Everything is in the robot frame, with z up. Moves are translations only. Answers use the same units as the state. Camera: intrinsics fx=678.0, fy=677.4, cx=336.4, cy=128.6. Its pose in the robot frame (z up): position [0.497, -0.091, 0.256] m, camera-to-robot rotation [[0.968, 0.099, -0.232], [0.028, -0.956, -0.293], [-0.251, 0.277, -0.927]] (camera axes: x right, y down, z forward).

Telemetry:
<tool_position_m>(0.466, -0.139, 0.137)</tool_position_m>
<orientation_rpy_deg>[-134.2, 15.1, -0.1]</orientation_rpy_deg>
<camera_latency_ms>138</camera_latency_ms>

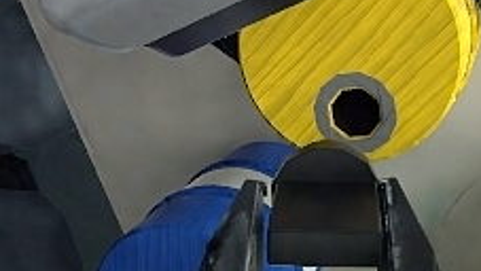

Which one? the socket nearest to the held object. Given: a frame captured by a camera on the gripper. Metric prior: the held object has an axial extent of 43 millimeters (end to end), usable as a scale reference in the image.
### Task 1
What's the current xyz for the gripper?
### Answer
(0.466, -0.139, 0.137)
